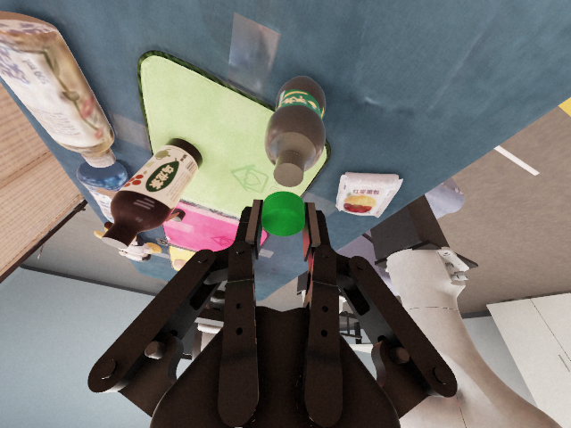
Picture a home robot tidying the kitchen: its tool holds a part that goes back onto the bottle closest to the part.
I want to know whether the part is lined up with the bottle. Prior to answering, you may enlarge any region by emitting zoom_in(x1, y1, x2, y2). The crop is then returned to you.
zoom_in(250, 130, 370, 250)
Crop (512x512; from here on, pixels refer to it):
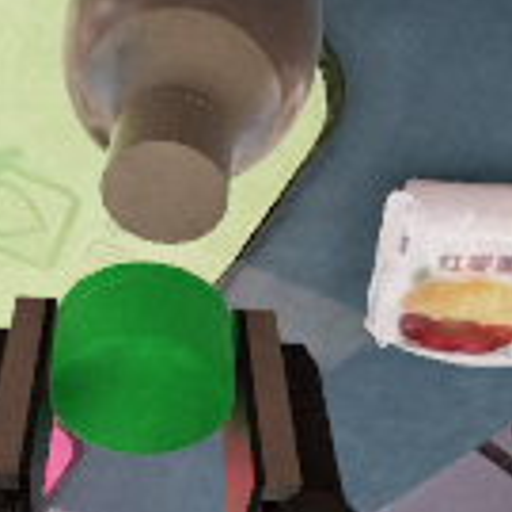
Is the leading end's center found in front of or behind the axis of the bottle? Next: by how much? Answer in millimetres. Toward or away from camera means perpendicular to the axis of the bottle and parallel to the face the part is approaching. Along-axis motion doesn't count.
Behind, 1.8 mm
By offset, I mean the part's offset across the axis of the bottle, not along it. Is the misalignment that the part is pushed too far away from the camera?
Yes
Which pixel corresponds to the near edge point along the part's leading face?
(155, 258)
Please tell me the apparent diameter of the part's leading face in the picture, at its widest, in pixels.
176 px
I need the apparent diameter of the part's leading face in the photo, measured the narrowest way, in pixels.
124 px
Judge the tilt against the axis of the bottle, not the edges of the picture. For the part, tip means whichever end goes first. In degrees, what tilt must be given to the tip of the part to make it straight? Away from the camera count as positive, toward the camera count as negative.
-4.1°
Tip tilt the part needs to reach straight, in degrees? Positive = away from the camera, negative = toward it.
-4.1°
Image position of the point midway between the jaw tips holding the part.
(142, 366)
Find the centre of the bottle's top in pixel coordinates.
(163, 196)
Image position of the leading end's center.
(144, 325)
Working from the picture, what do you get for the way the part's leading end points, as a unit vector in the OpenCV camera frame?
[0.01, -0.74, 0.67]
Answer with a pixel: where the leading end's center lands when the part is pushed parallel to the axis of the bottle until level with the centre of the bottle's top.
(164, 203)
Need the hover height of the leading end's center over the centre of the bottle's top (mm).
32.2 mm
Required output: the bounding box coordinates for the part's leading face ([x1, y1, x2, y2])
[56, 258, 232, 383]
